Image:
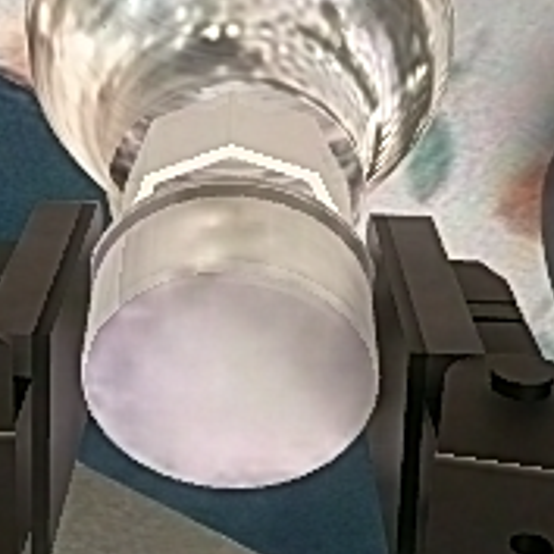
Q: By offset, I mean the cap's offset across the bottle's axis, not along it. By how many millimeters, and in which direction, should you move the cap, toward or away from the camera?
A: 3.8 mm toward the camera
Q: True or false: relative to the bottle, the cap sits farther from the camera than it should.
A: True
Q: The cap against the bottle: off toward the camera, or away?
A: away
